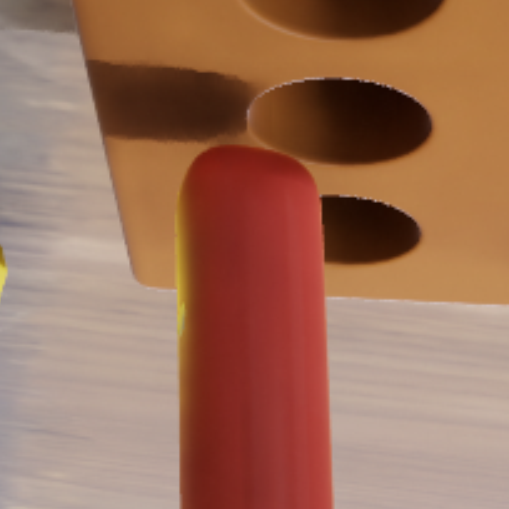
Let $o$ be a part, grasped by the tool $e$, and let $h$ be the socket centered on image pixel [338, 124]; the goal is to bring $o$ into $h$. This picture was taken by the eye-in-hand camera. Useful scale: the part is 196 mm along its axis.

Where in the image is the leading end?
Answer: (246, 159)

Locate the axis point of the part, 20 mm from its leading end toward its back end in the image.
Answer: (236, 343)

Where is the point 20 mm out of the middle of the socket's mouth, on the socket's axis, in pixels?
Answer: (333, 301)

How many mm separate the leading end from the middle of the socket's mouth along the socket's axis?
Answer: 6 mm

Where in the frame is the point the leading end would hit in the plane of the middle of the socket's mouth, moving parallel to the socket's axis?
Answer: (250, 107)

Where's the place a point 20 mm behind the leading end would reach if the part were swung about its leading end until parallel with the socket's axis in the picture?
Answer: (234, 344)

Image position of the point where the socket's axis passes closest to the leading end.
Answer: (337, 175)

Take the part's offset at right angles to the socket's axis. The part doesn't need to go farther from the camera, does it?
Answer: Yes, it does.

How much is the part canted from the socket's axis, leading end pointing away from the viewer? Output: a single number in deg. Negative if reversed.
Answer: +1

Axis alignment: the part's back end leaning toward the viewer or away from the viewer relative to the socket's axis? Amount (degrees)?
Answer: 1° toward

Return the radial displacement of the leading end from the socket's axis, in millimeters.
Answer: 10
